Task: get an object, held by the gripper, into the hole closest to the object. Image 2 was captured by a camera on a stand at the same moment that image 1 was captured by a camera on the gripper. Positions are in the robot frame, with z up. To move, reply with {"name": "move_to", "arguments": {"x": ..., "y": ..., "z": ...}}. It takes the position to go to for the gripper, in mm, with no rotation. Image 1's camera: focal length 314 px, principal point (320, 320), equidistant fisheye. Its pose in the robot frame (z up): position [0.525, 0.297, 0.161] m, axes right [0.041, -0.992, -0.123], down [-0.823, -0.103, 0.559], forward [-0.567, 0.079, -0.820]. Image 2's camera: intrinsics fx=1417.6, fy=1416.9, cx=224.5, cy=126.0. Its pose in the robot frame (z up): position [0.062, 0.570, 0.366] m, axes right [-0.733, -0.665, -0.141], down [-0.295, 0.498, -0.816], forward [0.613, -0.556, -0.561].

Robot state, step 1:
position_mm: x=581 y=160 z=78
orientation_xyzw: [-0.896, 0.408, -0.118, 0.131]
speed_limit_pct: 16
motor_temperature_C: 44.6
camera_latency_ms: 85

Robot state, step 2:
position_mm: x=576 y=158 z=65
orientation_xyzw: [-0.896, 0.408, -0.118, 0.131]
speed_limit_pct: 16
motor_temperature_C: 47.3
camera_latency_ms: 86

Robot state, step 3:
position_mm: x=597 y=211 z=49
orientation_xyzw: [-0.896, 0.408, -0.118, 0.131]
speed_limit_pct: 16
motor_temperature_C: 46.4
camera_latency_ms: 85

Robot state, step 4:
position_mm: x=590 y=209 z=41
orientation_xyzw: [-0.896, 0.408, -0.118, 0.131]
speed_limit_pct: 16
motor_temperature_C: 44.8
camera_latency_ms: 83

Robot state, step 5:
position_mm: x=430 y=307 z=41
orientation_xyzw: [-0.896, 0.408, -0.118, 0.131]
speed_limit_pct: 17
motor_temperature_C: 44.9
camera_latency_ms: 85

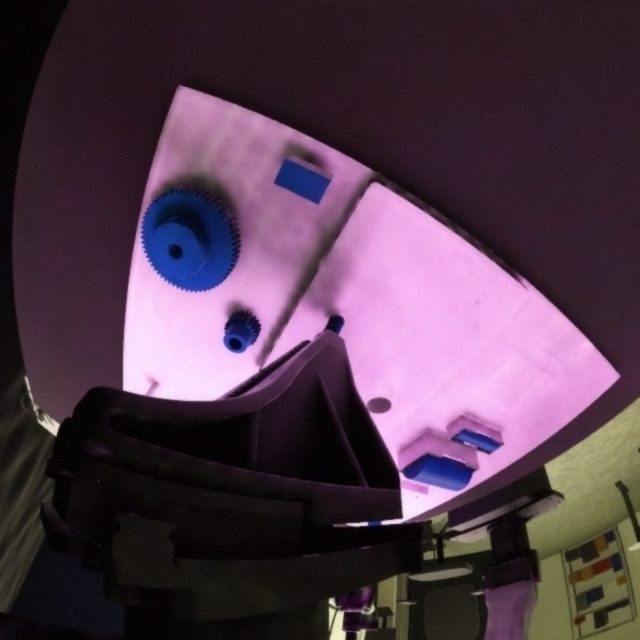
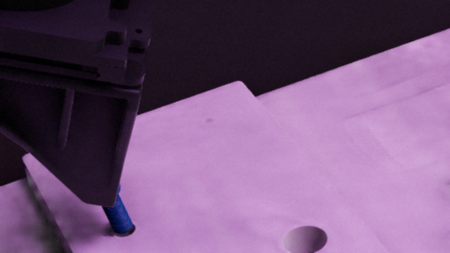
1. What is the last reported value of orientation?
[-0.896, 0.408, -0.118, 0.131]

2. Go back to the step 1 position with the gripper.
{"name": "move_to", "arguments": {"x": 581, "y": 160, "z": 78}}

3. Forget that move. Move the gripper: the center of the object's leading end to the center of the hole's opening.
{"name": "move_to", "arguments": {"x": 430, "y": 307, "z": 40}}
